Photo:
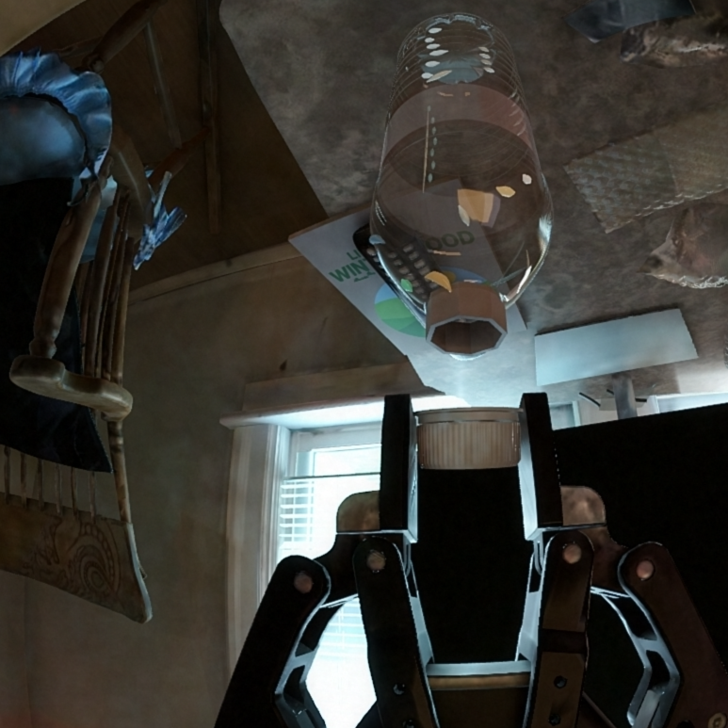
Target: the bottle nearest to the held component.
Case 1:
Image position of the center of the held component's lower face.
(467, 410)
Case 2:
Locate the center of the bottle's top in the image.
(466, 337)
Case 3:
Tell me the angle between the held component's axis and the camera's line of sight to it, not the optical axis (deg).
86
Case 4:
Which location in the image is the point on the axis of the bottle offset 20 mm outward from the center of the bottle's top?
(468, 399)
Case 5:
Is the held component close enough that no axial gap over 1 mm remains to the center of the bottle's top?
No
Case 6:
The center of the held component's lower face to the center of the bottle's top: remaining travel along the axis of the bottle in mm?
23 mm
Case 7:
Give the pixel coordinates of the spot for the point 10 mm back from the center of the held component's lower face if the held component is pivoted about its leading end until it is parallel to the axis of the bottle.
(469, 444)
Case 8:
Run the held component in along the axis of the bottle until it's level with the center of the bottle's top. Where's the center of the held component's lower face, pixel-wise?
(465, 338)
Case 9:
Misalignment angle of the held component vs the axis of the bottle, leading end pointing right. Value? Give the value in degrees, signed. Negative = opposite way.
0
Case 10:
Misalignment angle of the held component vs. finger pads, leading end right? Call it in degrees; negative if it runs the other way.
0
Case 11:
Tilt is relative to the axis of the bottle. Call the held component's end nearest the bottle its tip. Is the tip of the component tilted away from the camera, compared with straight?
No
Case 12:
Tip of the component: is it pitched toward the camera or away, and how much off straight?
Toward, 17°
